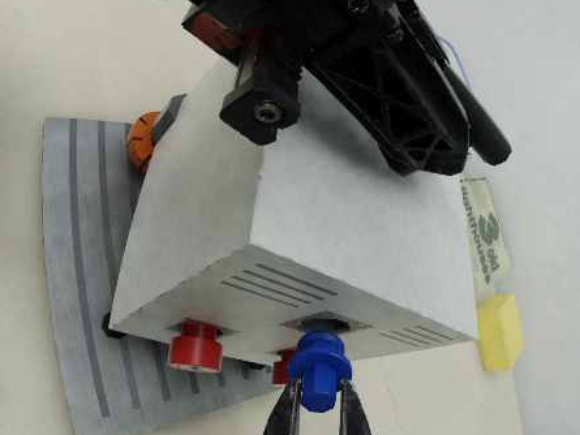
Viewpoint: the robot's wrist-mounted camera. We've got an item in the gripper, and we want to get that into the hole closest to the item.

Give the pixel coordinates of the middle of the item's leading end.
[320, 345]
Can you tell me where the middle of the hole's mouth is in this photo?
[324, 325]
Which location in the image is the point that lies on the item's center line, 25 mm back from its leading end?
[318, 396]
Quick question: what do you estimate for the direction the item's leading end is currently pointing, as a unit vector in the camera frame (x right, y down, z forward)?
[0.02, -0.59, 0.81]
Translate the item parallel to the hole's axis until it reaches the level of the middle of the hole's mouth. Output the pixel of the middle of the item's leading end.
[321, 324]
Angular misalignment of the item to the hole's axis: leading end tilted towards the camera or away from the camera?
Away
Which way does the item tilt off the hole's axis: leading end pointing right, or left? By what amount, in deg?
0 deg
